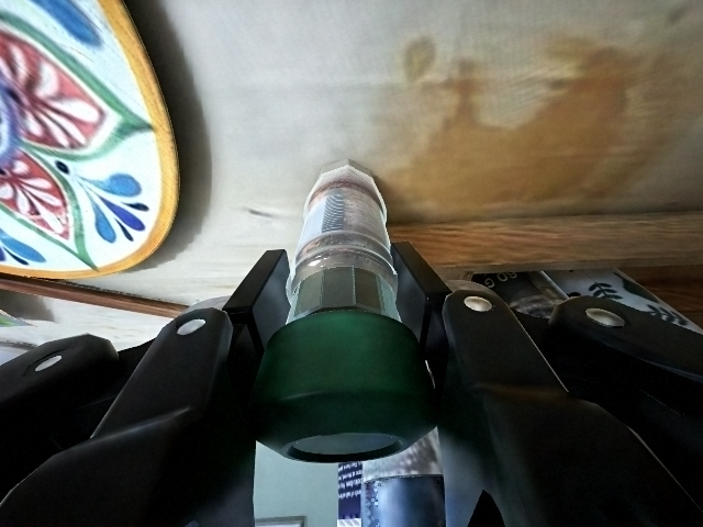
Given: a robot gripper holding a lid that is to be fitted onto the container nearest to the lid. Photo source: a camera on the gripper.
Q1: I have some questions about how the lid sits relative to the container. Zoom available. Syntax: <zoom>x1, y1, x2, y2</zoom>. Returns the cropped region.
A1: <zoom>160, 240, 410, 490</zoom>
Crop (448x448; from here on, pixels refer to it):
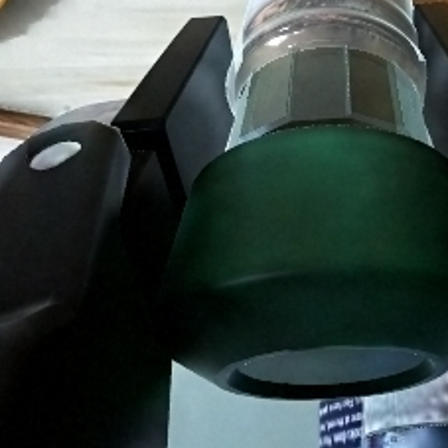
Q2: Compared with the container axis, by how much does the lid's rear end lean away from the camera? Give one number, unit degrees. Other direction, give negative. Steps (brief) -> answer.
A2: If it were straight, the lid would be seen about 63° from end-on
It's seen about 63° from end-on
Its rear end leans 63 - 63 = 0°
Answer: 0
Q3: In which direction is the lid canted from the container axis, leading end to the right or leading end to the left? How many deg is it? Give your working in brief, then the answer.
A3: Leading end at [328, 208]
10 mm back along its center line: [330, 282]
If it were straight, that would be at [328, 283]
The difference has a component of 1.8 px to the right
At about 7.76 px/mm, that's 1.8 / 7.76 = 0.2 mm
Its rear end leans asin(0.2 / 10) = 1° that way, so its leading end points to the left
Answer: 1 deg left
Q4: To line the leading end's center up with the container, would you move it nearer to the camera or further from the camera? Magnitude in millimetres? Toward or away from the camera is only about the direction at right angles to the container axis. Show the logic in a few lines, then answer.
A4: Leading end at [328, 208], container at [329, 178]
Gap along the axis ≈ 7.3 mm
Pushed straight on, it lands at [329, 165]
Its miss has a component of 12.6 px nearer to the camera
Scale that way ≈ 3.38 px/mm
Offset = 12.6 / 3.38 = 3.7 mm
Answer: 3.7 mm further
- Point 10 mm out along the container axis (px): [329, 238]
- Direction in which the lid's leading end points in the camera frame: [-0.05, -0.64, 0.76]
